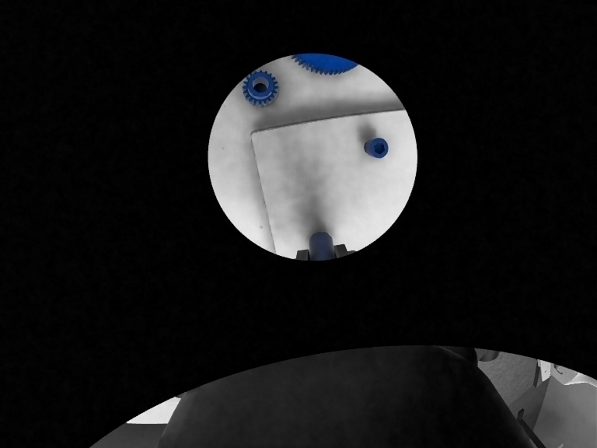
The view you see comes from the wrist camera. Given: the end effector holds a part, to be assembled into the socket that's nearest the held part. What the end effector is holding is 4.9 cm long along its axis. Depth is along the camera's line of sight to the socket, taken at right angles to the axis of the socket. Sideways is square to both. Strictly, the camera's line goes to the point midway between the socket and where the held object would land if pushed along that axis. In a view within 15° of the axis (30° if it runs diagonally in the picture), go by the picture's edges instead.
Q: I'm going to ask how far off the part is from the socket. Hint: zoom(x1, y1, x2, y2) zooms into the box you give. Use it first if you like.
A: zoom(280, 190, 380, 290)
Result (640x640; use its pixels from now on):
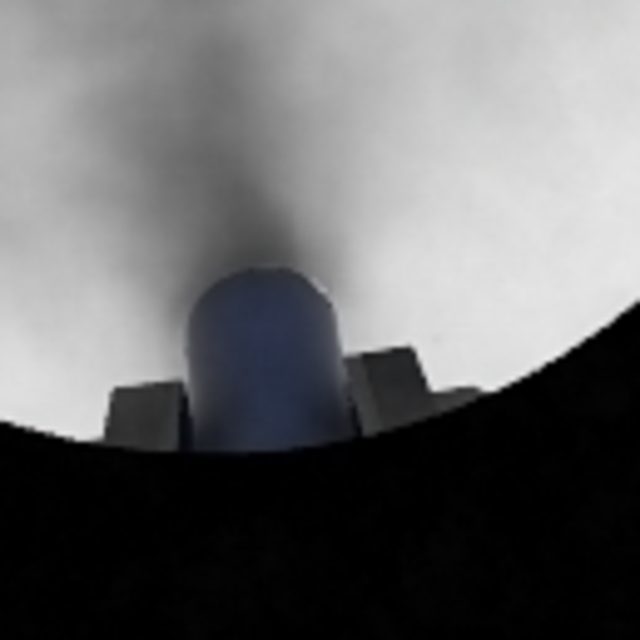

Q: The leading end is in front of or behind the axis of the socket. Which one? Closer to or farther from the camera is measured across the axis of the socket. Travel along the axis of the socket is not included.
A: In front

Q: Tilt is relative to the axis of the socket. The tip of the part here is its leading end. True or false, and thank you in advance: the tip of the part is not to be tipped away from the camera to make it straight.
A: False

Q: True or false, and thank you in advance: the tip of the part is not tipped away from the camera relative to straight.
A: True

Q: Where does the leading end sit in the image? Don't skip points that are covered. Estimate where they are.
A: [261, 333]

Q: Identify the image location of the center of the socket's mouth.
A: [262, 341]

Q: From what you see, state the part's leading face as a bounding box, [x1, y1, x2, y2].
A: [185, 266, 337, 397]

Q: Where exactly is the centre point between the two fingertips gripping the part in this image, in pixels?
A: [278, 490]

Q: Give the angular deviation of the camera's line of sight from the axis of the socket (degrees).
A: 24.8 degrees

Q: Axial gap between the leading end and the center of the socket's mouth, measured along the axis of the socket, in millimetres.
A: 2.7 mm

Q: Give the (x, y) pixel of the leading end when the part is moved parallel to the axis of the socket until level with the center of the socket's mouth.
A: [255, 324]
